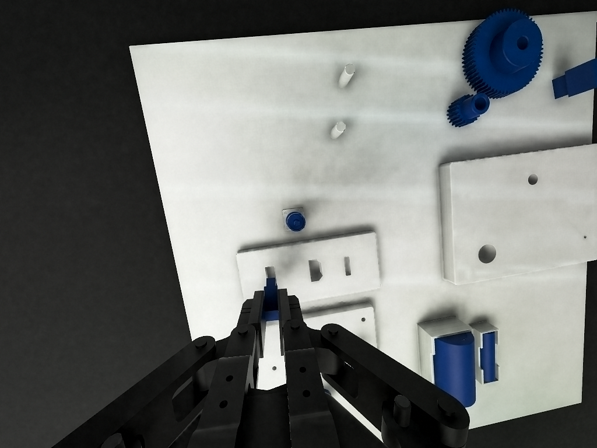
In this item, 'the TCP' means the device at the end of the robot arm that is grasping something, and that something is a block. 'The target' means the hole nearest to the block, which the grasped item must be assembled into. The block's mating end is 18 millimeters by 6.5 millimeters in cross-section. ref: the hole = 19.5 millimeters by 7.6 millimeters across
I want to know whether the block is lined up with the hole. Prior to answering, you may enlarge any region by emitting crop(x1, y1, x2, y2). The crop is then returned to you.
crop(230, 250, 330, 350)
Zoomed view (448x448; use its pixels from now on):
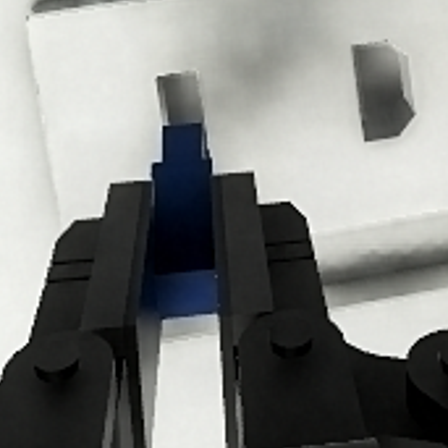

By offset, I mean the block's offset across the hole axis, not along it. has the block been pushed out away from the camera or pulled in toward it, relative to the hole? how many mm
pushed out away from the camera, 1.8 mm

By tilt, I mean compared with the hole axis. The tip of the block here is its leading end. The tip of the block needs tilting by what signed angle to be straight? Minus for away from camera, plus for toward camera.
-21.4°

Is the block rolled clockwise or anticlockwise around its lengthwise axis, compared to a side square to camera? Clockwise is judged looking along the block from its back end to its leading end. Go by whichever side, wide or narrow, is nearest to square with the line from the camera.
Anticlockwise

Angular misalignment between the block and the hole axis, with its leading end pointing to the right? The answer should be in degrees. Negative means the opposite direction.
-2.8

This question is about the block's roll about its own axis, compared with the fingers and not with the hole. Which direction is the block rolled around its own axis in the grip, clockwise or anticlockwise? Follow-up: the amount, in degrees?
0.8° anticlockwise

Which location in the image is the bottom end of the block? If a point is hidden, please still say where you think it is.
(186, 164)

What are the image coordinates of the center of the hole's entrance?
(184, 124)

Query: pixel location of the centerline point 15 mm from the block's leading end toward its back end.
(186, 235)

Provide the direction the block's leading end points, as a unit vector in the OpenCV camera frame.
[-0.11, -0.47, 0.87]

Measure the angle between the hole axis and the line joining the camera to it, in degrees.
20.5

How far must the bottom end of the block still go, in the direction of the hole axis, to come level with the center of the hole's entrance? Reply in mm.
13.9 mm

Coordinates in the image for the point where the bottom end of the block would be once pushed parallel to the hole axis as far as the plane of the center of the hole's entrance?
(187, 134)

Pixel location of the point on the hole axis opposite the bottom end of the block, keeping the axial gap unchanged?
(182, 154)

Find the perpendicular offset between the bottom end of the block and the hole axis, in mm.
2.0
